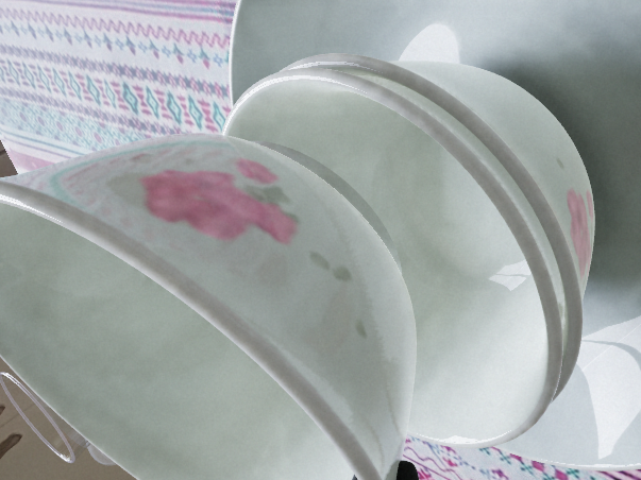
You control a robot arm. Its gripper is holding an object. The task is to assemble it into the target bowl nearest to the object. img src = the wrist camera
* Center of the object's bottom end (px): (301, 239)
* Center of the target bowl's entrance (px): (363, 280)
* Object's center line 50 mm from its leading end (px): (162, 398)
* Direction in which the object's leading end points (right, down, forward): [0.50, -0.68, 0.53]
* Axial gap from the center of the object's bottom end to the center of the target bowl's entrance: 11 mm
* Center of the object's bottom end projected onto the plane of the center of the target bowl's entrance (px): (333, 215)

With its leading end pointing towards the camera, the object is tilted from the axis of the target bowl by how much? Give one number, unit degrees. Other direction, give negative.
-1

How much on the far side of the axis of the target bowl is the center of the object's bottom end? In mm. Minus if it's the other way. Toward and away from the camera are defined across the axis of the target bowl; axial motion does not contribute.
-7

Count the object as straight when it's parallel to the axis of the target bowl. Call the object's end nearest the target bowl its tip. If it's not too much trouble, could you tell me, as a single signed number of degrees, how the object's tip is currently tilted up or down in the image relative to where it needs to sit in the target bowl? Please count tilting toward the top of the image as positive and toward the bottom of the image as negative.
+11°

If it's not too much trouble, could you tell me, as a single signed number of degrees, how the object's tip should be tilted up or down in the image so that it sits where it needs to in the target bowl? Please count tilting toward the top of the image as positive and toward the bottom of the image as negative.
-11°
